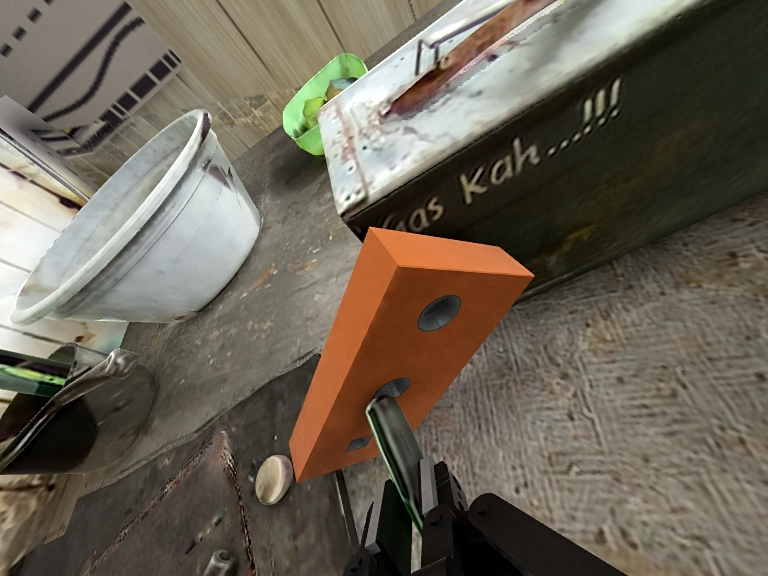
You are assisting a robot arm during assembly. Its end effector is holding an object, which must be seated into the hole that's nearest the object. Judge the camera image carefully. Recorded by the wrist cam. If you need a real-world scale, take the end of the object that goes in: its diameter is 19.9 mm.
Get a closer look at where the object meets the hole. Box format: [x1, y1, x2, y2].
[330, 330, 480, 480]
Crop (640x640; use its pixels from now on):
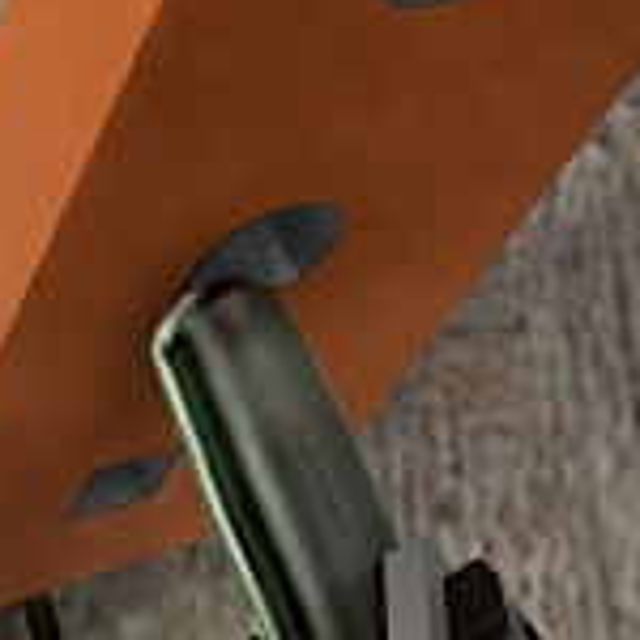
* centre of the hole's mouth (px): [265, 258]
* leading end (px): [205, 298]
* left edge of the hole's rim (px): [192, 297]
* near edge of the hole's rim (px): [251, 224]
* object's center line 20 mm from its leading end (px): [270, 443]
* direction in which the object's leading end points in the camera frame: [-0.43, -0.75, 0.50]
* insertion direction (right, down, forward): [-0.41, -0.63, 0.66]
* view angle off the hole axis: 66°
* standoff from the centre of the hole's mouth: 3.5 mm
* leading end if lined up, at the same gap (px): [275, 279]
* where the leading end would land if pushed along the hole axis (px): [195, 276]
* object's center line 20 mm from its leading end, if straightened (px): [267, 437]
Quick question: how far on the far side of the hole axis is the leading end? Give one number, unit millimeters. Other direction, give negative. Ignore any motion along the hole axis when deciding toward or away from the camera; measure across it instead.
-5.5
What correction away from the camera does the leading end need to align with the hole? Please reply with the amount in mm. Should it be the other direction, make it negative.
5.5
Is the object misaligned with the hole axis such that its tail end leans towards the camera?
no
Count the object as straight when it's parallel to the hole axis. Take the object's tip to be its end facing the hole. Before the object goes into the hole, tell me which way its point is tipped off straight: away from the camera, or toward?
Toward
